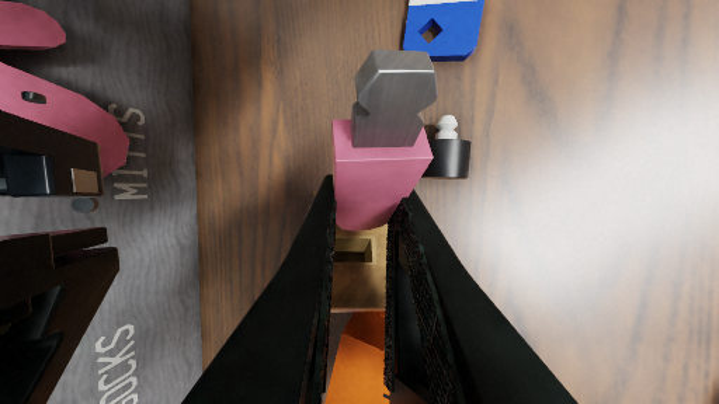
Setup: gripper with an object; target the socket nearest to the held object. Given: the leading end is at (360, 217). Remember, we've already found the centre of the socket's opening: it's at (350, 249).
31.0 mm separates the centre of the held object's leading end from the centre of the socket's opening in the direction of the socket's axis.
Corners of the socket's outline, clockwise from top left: (329, 237), (371, 238), (372, 262), (328, 262)
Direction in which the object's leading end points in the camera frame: [-0.10, 0.44, 0.89]
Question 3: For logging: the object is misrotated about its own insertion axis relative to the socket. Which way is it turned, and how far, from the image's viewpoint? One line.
counterclockwise 5 degrees
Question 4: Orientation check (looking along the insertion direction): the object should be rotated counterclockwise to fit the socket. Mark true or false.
False
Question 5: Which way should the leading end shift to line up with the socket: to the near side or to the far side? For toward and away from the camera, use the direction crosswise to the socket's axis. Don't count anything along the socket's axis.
Near side
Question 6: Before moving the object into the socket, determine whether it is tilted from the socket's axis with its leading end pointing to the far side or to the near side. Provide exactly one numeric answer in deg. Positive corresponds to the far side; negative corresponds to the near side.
3
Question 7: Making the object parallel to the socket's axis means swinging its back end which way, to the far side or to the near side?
Far side
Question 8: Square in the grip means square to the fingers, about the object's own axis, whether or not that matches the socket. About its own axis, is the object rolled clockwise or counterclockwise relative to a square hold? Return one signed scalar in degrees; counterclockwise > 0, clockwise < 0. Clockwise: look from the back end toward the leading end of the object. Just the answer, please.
8
